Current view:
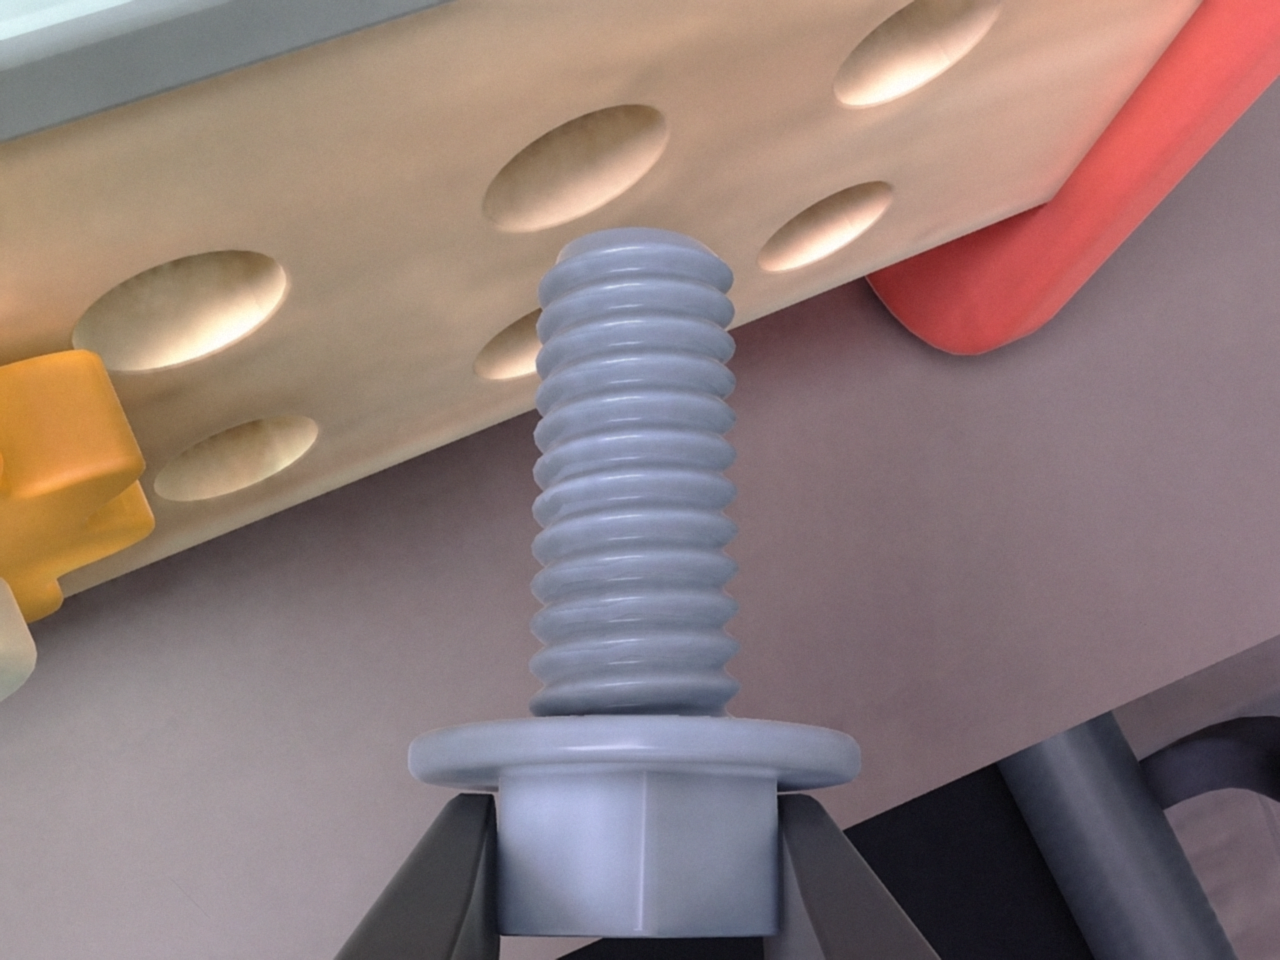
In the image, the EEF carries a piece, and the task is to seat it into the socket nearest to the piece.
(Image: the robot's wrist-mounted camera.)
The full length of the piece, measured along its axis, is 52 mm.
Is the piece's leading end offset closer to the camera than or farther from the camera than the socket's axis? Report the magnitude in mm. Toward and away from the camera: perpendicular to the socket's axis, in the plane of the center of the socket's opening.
Closer, 4 mm

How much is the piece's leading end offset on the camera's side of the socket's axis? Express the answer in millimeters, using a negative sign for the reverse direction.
4

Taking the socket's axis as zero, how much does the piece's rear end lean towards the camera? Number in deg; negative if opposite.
6

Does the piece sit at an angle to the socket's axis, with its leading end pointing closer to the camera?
No
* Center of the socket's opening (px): (576, 170)
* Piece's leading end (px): (641, 260)
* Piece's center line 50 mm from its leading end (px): (640, 902)
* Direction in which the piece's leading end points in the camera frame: [0.00, -0.96, 0.28]
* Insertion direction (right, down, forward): [-0.44, -0.86, 0.25]
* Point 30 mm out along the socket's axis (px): (735, 471)
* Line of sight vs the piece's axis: 65°
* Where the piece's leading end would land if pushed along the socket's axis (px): (579, 144)
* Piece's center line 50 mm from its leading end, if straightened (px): (943, 829)
